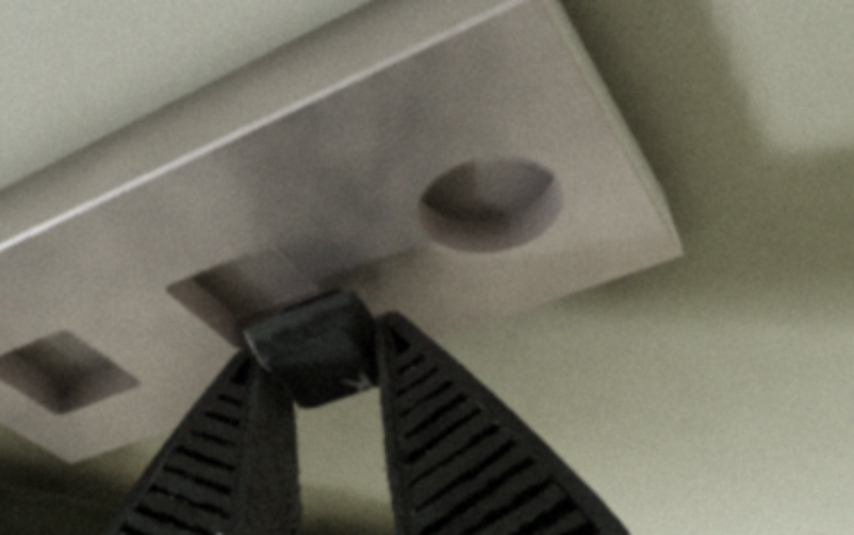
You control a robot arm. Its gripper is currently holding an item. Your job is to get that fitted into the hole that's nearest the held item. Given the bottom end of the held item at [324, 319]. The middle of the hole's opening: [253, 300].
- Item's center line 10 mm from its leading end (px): [325, 371]
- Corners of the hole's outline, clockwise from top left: [161, 288], [271, 242], [342, 311], [237, 350]
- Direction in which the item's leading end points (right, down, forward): [0.01, -0.64, 0.77]
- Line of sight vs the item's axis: 47°
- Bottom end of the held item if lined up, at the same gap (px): [252, 316]
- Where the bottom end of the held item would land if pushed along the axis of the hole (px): [324, 302]
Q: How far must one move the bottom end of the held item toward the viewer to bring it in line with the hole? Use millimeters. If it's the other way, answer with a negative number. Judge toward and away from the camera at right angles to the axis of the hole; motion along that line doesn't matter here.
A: 0.6
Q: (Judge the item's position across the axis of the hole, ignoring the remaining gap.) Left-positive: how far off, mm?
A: -10.8 mm
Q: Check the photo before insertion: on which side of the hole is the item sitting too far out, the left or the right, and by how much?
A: The right, 10.8 mm
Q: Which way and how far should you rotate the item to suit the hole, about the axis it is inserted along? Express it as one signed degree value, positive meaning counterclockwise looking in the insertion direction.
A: +4°
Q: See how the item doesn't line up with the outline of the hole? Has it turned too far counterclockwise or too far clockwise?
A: clockwise
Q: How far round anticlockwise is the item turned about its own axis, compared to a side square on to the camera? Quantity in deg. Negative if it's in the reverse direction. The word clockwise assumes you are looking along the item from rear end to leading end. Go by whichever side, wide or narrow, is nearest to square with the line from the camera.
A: 27
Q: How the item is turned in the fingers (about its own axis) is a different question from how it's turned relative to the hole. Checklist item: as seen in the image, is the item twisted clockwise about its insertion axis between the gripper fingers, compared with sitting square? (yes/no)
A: No
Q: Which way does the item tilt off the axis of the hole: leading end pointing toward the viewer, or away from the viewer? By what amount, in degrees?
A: Away, 8°
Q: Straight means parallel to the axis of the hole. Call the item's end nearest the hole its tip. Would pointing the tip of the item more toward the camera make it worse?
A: No
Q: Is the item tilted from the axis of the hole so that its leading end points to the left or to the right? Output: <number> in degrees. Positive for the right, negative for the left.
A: 1
